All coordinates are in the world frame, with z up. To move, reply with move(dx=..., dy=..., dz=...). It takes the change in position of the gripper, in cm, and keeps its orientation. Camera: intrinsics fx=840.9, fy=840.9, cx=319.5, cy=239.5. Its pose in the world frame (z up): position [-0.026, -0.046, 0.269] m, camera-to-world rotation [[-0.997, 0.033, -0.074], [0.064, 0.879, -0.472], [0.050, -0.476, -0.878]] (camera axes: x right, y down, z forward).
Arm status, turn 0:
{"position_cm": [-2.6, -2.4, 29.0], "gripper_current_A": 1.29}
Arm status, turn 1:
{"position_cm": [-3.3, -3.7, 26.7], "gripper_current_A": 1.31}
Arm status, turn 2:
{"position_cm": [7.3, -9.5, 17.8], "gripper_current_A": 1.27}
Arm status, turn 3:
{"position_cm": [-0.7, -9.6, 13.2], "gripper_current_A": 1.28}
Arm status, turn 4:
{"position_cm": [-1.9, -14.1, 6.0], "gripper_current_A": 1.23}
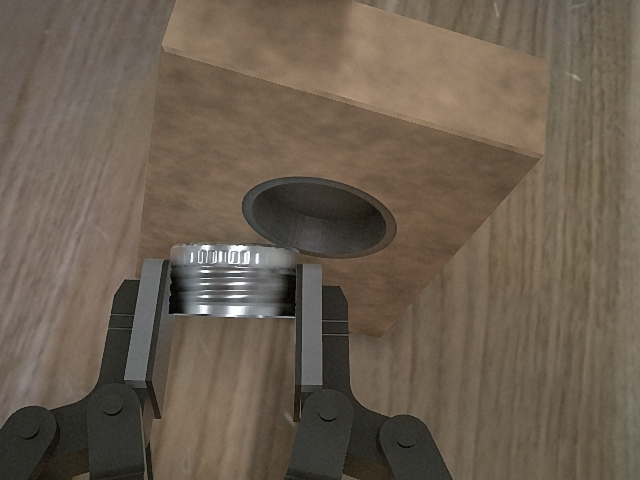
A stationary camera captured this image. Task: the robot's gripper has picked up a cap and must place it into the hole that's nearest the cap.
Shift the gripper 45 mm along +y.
move(dx=0.0, dy=4.5, dz=0.0)
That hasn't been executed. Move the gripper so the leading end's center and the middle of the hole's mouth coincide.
move(dx=-2.3, dy=-0.2, dz=1.0)
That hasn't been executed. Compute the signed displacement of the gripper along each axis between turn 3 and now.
[-1.2, -4.5, -7.2]
